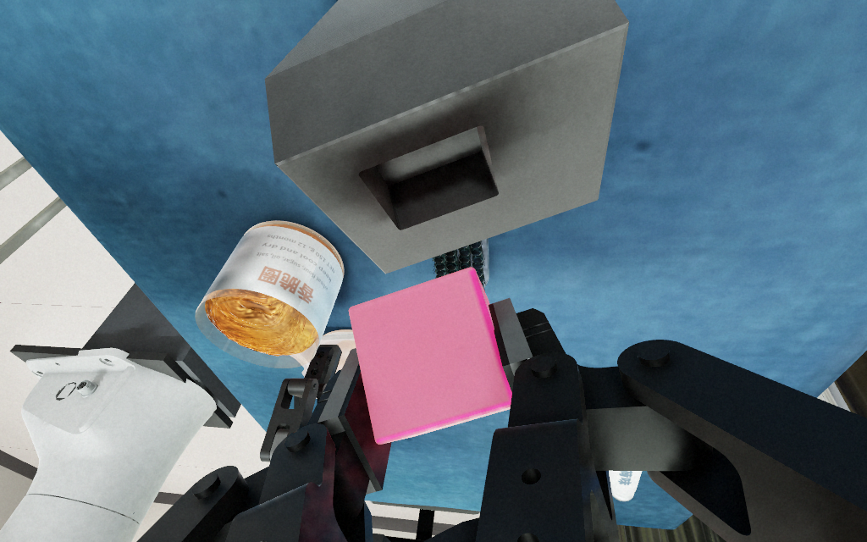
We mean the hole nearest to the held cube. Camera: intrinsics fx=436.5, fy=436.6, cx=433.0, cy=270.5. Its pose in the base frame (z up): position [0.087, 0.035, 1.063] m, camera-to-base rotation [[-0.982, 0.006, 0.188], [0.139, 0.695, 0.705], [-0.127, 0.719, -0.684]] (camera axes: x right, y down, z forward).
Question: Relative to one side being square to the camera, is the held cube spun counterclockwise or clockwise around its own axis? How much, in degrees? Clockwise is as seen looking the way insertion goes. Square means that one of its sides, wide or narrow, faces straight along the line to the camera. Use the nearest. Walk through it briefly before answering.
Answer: Across its leading end, its midline runs from [369, 319] to [481, 283]
Square to the camera, that would run from [367, 317] to [481, 286]
So it's rolled about 10° counterclockwise
So: counterclockwise, 10 degrees
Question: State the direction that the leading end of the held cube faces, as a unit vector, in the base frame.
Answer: [0.31, -0.42, -0.85]
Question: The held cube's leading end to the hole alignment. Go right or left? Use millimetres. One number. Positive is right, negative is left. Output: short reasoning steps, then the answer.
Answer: Leading end at [424, 301], hole at [435, 185]
Gap along the axis ≈ 39.1 mm
Pushed straight in, it lands at [397, 196]
Its miss has a component of 39.5 px left
Scale that way ≈ 2.96 px/mm
Offset = 39.5 / 2.96 = 13.3 mm
So: 13.3
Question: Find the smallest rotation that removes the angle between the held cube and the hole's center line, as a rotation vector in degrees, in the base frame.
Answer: [4, 1, 1]
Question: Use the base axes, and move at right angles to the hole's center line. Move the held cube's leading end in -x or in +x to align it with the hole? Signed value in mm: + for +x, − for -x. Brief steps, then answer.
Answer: Move right ≈ 13.4 mm, along [-0.95, -0.06, -0.31]
Move away from the camera ≈ -0.6 mm, along [0.05, 0.93, -0.35]
x: 13.4 × -0.95 + -0.6 × 0.05 = -12.8 mm
So: -12.8
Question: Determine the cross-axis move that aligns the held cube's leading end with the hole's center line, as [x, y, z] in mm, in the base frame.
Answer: [-12.7, -1.4, -3.9]
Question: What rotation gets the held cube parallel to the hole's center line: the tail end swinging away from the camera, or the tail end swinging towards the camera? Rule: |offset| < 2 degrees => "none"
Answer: towards
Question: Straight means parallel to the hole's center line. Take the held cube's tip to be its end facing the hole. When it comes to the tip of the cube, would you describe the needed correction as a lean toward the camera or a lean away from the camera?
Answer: Away
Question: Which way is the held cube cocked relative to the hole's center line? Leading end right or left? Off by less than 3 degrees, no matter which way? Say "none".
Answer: none
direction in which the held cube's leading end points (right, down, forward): [-0.26, -0.90, 0.34]
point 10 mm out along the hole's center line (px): [442, 209]
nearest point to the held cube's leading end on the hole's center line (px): [467, 288]
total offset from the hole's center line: 13.4 mm
